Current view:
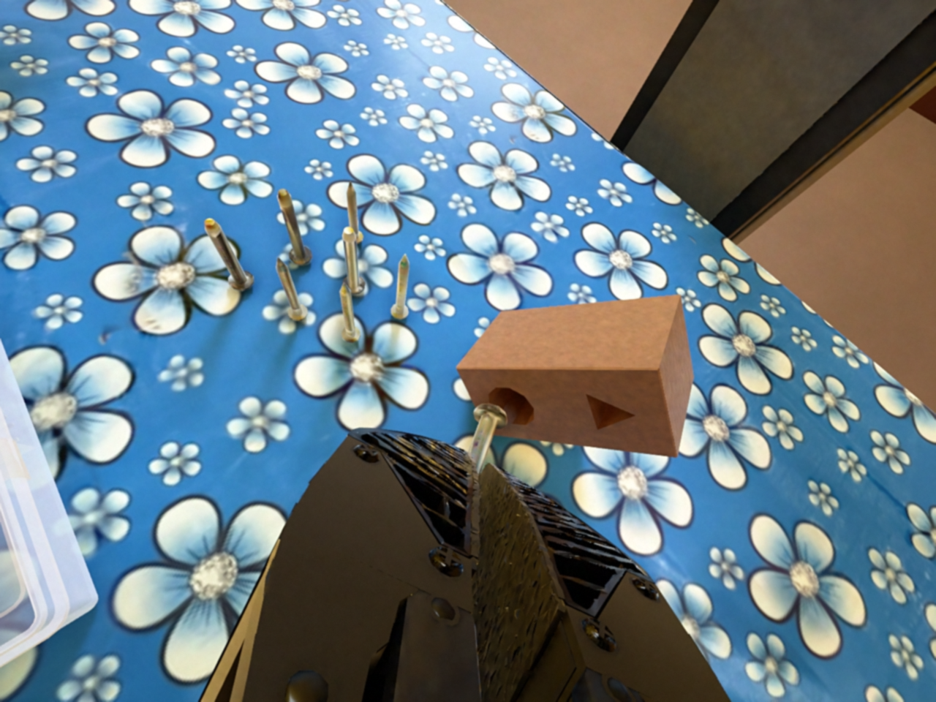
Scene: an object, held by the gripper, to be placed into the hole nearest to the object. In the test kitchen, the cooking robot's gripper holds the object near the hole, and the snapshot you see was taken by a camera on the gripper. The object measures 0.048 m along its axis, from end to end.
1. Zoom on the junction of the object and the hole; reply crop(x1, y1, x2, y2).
crop(430, 340, 550, 460)
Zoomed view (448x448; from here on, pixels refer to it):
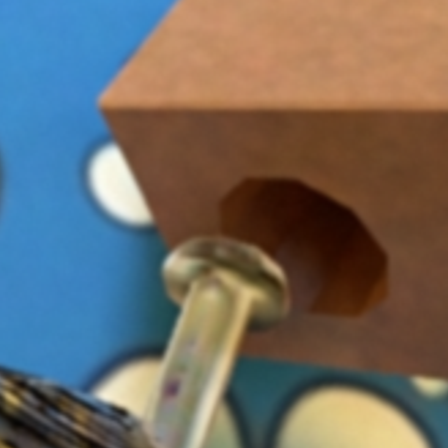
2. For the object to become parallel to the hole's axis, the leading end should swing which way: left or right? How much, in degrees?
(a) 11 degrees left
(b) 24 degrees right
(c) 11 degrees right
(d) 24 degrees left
c
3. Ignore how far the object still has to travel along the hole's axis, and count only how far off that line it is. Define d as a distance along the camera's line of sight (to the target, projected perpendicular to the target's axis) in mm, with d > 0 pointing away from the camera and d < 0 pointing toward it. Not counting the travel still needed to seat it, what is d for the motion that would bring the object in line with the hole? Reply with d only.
-6.0
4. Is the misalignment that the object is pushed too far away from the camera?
Yes
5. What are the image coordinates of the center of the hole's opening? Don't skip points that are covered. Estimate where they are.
[302, 248]
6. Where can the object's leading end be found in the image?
[234, 263]
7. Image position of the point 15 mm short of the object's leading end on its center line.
[183, 405]
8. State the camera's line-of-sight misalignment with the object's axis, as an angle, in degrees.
57 degrees
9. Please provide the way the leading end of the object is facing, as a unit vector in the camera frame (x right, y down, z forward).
[0.32, -0.70, 0.64]
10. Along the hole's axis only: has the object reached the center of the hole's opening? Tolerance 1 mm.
yes
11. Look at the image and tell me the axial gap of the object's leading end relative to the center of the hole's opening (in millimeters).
0.9 mm
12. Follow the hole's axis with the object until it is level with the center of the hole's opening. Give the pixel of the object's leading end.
[239, 256]
